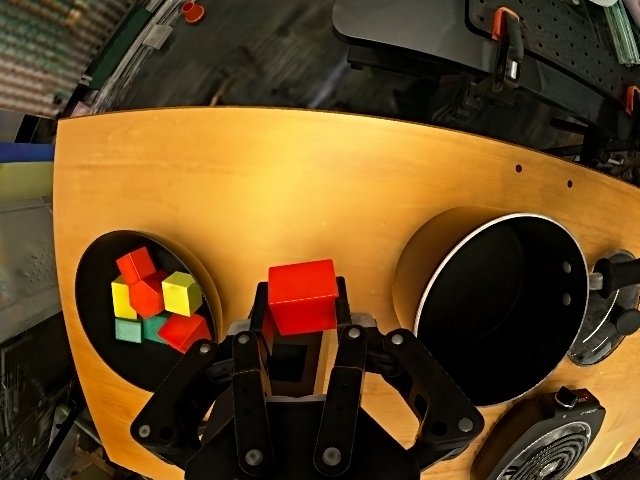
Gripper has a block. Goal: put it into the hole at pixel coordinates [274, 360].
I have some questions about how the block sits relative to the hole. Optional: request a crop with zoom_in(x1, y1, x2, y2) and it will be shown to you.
zoom_in(200, 220, 460, 480)
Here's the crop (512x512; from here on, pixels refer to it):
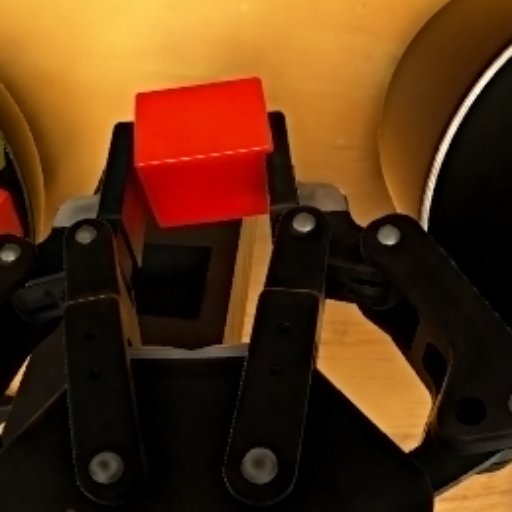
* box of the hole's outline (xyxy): [76, 239, 212, 319]
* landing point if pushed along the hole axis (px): (226, 248)
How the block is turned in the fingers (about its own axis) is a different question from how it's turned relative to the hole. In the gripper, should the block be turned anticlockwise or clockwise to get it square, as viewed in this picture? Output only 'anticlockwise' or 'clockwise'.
clockwise
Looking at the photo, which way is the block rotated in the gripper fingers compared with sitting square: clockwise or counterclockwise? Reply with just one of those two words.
counterclockwise
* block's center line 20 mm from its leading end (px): (206, 151)
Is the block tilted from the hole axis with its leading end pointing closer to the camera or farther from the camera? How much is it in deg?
13 degrees farther
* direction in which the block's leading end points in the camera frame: [0.09, 0.71, 0.70]
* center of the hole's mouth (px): (145, 277)
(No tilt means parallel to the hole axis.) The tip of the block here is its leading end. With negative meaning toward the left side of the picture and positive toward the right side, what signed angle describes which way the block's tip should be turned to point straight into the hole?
-3°
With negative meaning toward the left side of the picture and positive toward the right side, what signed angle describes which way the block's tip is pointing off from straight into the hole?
+3°
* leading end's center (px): (214, 187)
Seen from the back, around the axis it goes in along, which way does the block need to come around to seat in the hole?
Clockwise
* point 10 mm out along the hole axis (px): (139, 259)
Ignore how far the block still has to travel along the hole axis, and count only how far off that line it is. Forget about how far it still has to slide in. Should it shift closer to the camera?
Yes
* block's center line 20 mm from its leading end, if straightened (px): (206, 139)
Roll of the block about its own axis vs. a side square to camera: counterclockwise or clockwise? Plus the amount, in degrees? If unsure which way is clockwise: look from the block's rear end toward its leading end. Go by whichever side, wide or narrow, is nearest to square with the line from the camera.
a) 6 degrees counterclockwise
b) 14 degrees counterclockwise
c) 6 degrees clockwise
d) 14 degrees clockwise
c
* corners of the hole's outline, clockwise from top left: (101, 239), (212, 246), (198, 319), (76, 307)
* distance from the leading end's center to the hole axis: 29 mm
